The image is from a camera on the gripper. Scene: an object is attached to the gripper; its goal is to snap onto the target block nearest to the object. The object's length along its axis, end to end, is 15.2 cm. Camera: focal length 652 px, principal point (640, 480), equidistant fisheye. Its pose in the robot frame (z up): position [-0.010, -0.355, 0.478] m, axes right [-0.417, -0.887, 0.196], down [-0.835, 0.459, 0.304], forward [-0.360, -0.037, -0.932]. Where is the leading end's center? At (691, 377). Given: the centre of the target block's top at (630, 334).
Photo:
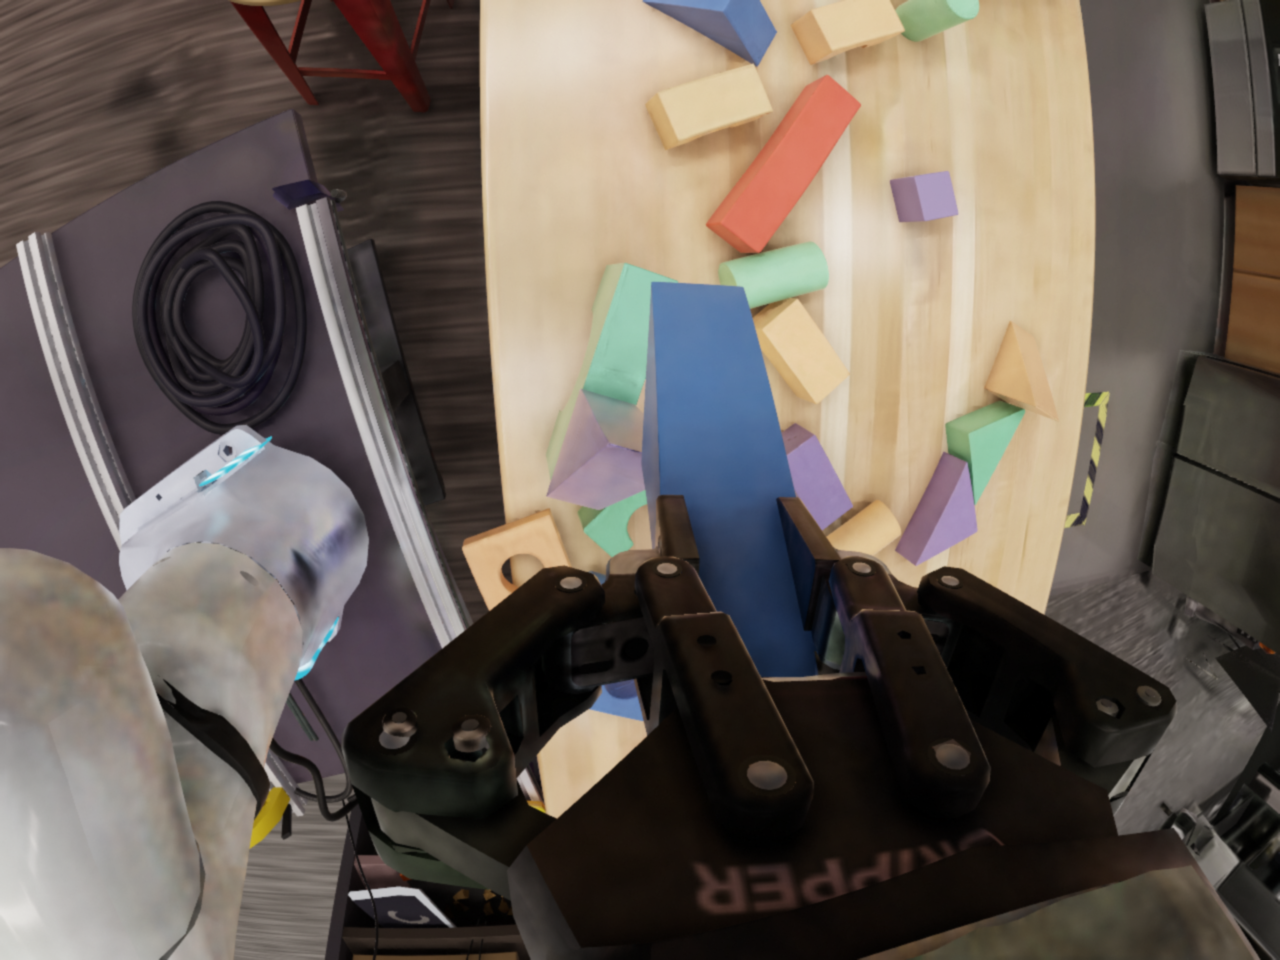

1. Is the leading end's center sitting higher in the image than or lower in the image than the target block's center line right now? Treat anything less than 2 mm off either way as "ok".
lower
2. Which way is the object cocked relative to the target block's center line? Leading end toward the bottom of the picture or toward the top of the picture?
up
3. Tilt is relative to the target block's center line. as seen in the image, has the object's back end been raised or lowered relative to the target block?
it's been lowered.
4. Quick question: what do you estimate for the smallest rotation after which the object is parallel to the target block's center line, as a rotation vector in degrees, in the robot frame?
[9, -1, 0]
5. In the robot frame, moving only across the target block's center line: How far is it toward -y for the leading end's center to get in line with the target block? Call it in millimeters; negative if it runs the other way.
5.1
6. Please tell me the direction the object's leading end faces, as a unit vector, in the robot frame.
[-0.02, -0.16, -0.99]
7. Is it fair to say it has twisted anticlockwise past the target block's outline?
Yes
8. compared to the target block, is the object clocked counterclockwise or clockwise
counterclockwise
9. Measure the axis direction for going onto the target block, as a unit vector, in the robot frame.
[0.00, 0.00, -1.00]
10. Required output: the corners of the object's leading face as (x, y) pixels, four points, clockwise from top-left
(651, 280), (743, 286), (727, 467), (640, 464)
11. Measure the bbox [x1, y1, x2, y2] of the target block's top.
[582, 261, 679, 406]
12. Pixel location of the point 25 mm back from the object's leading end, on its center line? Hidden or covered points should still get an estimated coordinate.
(699, 391)
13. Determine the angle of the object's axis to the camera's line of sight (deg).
14
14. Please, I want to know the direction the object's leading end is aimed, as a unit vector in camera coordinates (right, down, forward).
[-0.04, -0.36, 0.93]
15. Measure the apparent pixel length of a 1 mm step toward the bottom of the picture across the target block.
1.6
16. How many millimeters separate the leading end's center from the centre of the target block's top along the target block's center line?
Hard to tell from nearly end-on: roughly 125 to 168 mm. A side view would help.
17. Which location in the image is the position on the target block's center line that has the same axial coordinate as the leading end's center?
(701, 370)
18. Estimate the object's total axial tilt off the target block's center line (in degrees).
9
